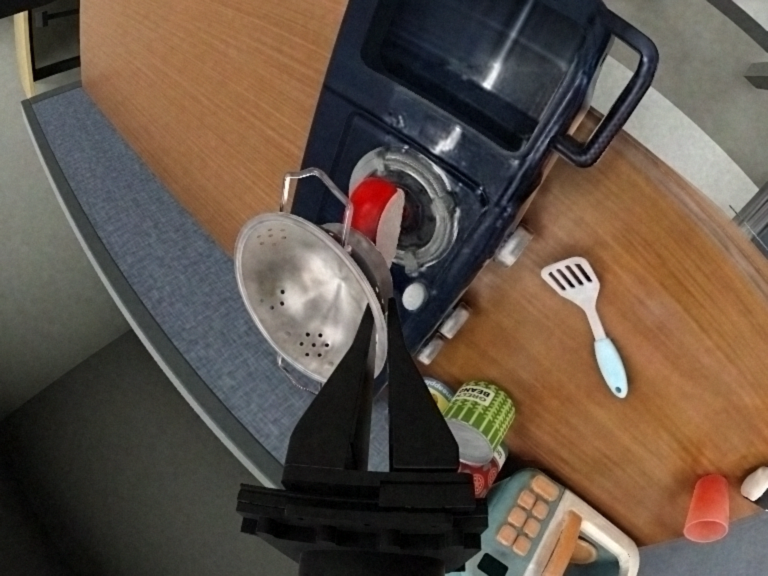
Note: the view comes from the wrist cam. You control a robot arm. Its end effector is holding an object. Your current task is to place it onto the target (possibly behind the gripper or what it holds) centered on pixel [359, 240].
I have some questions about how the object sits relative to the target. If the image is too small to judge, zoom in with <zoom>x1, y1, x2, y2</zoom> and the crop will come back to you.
<zoom>260, 180, 450, 370</zoom>
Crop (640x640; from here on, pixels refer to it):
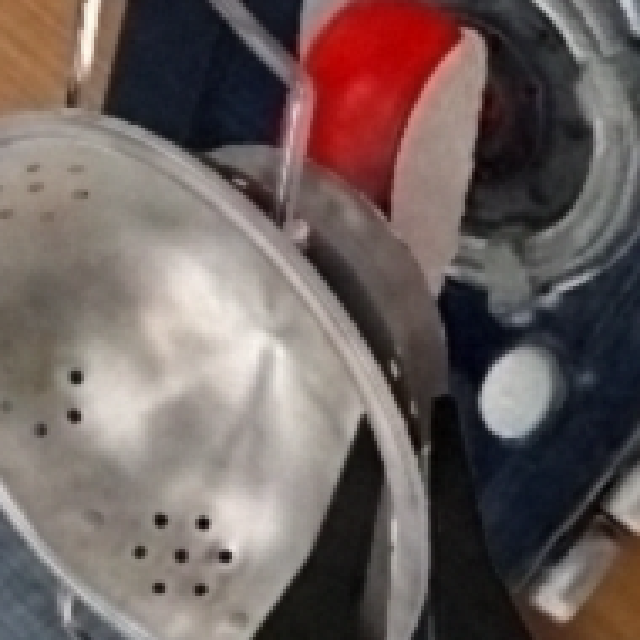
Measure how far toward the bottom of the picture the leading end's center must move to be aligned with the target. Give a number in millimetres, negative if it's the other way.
-12.3
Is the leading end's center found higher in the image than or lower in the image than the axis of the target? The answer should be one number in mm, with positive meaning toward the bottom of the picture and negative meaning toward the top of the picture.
12.3
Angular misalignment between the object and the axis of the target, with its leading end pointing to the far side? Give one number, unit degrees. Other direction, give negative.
4
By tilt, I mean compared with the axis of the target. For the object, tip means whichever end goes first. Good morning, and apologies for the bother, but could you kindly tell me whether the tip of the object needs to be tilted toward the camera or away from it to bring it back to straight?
Toward
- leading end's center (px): (291, 317)
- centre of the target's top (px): (334, 202)
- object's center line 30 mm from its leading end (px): (171, 408)
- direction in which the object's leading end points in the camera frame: [0.53, -0.47, 0.71]
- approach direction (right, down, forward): [0.58, -0.48, 0.66]
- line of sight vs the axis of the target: 48°
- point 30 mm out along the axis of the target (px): (217, 276)
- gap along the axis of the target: 22.8 mm
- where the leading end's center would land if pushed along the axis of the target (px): (376, 258)
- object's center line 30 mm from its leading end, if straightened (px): (162, 409)
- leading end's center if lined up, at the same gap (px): (247, 257)
